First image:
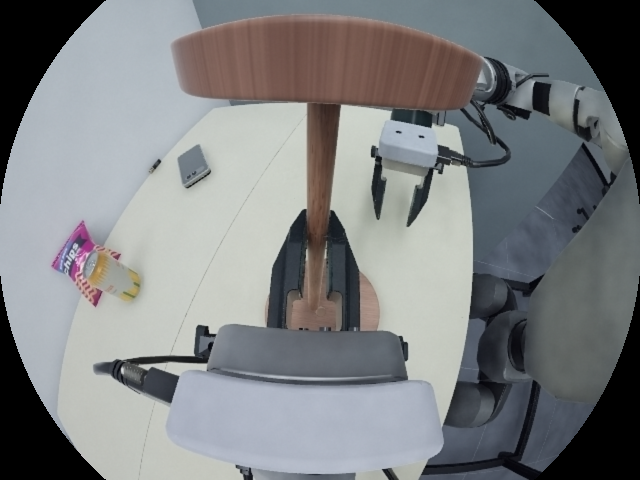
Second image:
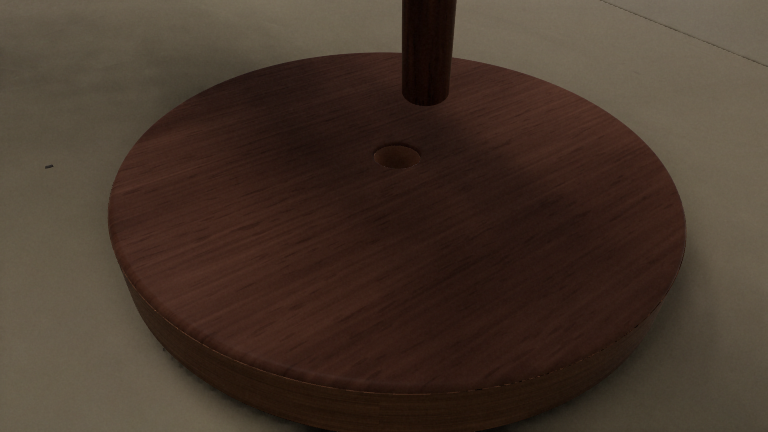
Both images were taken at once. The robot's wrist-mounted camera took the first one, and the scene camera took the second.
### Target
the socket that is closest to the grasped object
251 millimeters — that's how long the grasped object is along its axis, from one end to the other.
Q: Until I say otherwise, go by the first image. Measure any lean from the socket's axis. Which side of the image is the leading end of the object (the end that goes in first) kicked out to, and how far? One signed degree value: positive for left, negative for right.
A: 9°

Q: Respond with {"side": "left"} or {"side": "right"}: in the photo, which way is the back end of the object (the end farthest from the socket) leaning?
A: {"side": "right"}

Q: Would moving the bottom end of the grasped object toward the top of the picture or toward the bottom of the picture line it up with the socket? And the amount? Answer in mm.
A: down, 3.2 mm

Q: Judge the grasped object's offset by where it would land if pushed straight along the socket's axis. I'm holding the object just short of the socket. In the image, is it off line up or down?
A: up

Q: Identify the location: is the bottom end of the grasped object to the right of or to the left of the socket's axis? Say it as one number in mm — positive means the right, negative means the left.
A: -6.1

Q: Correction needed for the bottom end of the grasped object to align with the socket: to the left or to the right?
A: right

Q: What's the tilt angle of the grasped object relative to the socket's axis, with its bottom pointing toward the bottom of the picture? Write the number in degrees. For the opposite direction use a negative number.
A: 5

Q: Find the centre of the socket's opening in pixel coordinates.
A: (320,311)

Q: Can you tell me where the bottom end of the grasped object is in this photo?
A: (313,305)

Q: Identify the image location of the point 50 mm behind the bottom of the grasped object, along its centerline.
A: (314,290)

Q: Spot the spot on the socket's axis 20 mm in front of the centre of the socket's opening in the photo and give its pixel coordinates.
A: (318,308)

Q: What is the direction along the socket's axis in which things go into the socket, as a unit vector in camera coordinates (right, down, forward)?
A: [0.11, 0.49, 0.87]

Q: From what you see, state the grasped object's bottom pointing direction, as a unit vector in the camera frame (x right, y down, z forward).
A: [-0.04, 0.56, 0.83]

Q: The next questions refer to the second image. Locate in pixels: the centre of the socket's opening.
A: (397,154)

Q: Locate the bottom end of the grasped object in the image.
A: (425,93)

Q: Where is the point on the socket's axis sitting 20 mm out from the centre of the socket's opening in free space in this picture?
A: (400,85)

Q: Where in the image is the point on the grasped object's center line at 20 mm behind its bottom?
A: (428,19)

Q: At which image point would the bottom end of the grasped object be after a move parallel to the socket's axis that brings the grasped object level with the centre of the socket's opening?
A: (420,150)

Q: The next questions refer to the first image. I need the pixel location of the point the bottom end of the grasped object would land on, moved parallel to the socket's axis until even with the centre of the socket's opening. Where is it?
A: (315,308)

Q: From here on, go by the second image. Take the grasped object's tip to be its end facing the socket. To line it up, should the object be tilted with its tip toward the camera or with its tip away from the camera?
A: Tilt it 10° with its tip toward the camera.

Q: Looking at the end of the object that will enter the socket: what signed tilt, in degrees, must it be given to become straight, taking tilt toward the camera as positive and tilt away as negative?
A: 10°
